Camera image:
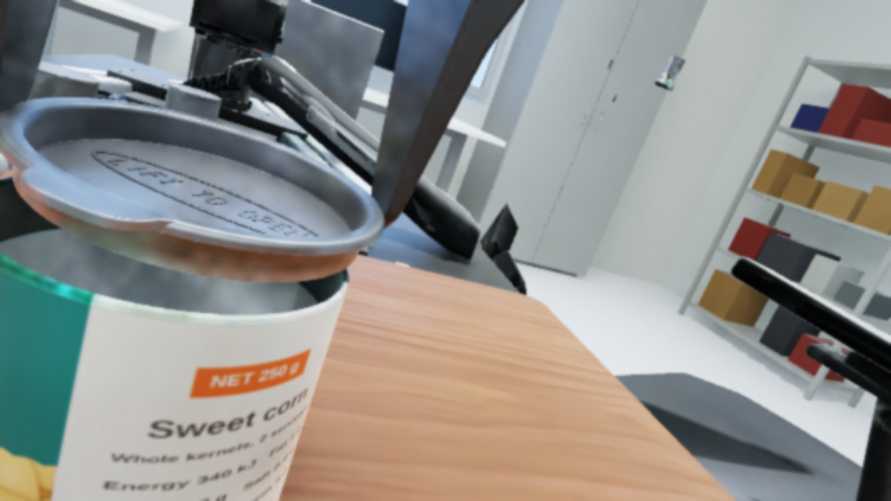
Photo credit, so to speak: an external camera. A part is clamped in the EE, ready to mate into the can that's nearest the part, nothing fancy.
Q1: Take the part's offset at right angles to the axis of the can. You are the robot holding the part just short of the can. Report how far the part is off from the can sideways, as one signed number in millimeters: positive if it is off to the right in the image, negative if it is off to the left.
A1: +3 mm

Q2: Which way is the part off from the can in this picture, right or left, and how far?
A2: Right, 3 mm

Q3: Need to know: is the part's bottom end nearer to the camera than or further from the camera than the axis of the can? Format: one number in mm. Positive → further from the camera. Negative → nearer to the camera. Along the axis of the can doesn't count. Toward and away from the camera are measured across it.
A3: 3

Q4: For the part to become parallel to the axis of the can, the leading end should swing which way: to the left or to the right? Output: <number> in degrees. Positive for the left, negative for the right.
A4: -1

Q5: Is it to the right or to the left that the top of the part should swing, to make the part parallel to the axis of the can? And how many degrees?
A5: left, 1°

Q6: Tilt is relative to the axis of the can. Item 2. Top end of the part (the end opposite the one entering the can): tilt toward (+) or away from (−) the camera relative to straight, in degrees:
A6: 3°
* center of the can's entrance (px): x=183, y=233
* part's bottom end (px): x=207, y=204
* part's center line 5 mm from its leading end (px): x=213, y=180
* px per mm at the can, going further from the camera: 1.9
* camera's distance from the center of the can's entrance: 11.6 cm
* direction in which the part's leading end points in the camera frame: [-0.36, 0.88, 0.30]
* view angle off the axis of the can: 70°
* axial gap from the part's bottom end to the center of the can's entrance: 5 mm
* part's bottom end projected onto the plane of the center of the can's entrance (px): x=200, y=230
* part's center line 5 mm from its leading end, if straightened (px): x=213, y=179
